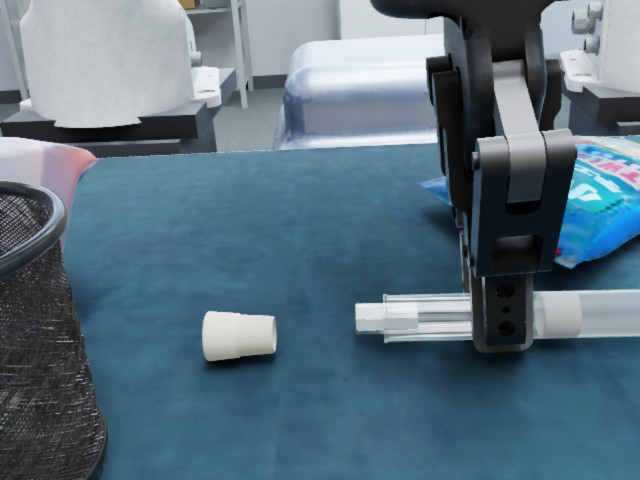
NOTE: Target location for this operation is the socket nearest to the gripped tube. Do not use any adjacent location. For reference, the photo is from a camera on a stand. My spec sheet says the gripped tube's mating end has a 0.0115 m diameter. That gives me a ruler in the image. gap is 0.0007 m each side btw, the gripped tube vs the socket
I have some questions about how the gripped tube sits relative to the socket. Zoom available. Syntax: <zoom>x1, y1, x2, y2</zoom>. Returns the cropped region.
<zoom>240, 190, 470, 420</zoom>
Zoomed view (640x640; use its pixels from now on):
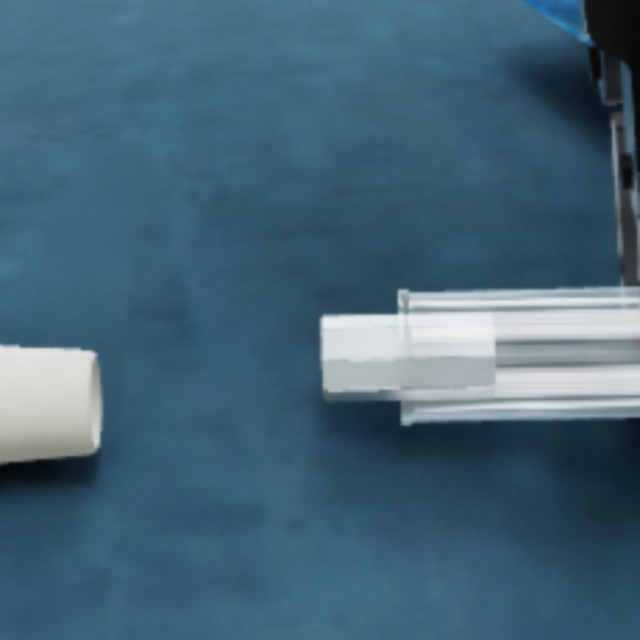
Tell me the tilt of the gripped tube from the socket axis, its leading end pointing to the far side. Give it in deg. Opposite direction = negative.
2
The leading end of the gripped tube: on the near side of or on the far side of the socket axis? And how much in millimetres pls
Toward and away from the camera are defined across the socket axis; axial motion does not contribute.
Unclear from this view: somewhere between 6.0 mm to the near side and 8.0 mm to the far side. I'd look again from closer, or from another side.
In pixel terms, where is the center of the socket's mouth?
[95, 402]
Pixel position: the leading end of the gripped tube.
[323, 359]
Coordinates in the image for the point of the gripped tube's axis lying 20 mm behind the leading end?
[462, 356]
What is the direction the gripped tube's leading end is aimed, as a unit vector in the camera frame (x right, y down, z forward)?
[-1.00, 0.03, 0.08]
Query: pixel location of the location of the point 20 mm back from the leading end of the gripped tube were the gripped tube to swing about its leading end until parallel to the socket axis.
[461, 355]
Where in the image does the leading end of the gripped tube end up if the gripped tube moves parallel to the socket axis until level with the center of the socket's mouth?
[99, 364]
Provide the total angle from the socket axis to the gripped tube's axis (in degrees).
2
